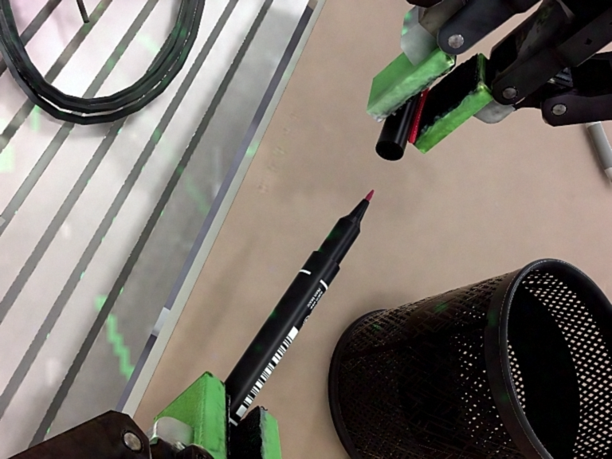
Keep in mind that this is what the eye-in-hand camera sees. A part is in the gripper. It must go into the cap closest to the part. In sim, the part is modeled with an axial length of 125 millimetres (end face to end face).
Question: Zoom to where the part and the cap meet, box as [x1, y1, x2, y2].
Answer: [310, 70, 480, 240]
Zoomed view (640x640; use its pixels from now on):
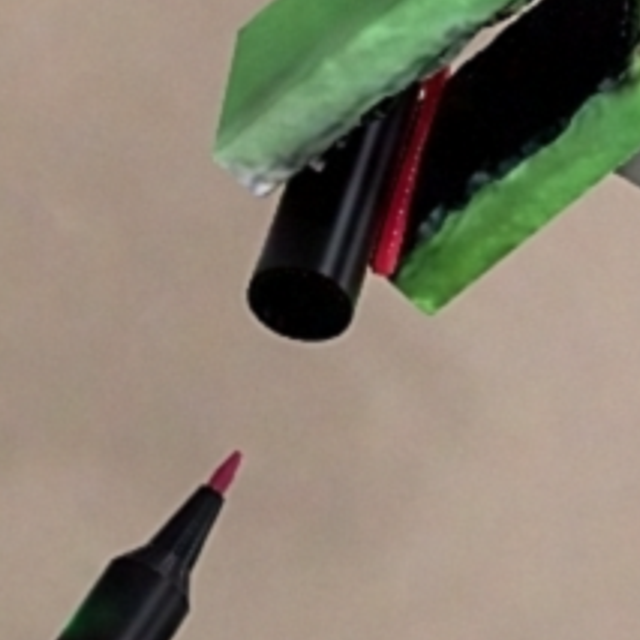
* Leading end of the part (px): [239, 452]
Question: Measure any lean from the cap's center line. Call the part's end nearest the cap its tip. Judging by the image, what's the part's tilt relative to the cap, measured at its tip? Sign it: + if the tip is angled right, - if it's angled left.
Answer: 13.9°
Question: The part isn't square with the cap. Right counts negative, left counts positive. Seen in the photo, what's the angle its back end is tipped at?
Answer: 13.9°
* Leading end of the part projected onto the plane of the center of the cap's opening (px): [302, 265]
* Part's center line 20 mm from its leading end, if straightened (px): [182, 624]
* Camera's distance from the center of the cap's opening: 25.1 cm
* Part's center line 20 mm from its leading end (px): [126, 621]
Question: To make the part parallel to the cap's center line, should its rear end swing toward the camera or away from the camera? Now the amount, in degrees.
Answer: Toward, 11.6 degrees
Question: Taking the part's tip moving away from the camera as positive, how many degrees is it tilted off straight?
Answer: -11.6°
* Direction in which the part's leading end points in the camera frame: [0.54, -0.78, 0.32]
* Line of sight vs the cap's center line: 49.1 degrees
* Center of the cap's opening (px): [299, 304]
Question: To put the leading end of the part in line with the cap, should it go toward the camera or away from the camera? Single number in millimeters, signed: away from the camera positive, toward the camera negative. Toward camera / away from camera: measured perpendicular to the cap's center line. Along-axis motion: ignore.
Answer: 5.7
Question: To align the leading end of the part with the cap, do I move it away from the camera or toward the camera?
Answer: Away
